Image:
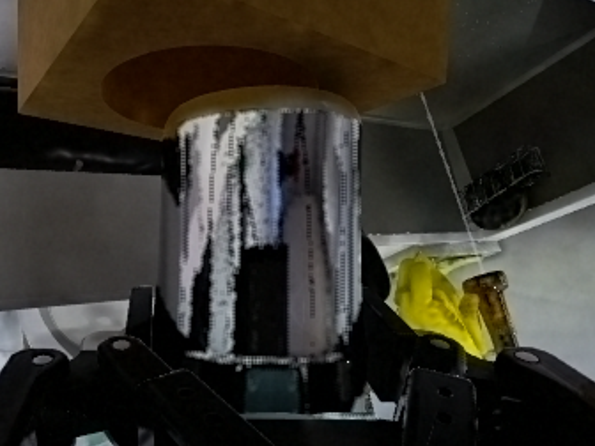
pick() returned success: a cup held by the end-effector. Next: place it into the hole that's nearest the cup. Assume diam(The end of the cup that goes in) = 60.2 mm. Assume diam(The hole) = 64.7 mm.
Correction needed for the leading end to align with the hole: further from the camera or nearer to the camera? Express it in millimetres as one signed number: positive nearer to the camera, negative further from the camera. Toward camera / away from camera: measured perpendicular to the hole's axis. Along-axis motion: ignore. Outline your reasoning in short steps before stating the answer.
Leading end at [259, 113], hole at [207, 98]
Gap along the axis ≈ 4.8 mm
Pushed straight in, it lands at [260, 96]
Its miss has a component of 0.8 px nearer to the camera
Scale that way ≈ 1.3 px/mm
Offset = 0.8 / 1.3 = 0.6 mm
Answer: -0.6
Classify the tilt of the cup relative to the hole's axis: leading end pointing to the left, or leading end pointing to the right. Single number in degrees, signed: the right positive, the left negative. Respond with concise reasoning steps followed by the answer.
Leading end at [259, 113]
50 mm back along its center line: [255, 280]
If it were straight, that would be at [254, 280]
The difference has a component of 1.9 px to the right
At about 3.26 px/mm, that's 1.9 / 3.26 = 0.6 mm
Its tail end leans asin(0.6 / 50) = 1° that way, so its leading end points to the left
Answer: -1
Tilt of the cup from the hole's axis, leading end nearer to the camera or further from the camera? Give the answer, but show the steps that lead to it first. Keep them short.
If it were straight, the cup would be seen about 71° from end-on
It's seen about 75° from end-on
Its tail end leans 75 - 71 = 4° further from the camera, so its leading end points nearer to the camera
Answer: nearer
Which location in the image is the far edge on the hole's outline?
[211, 132]
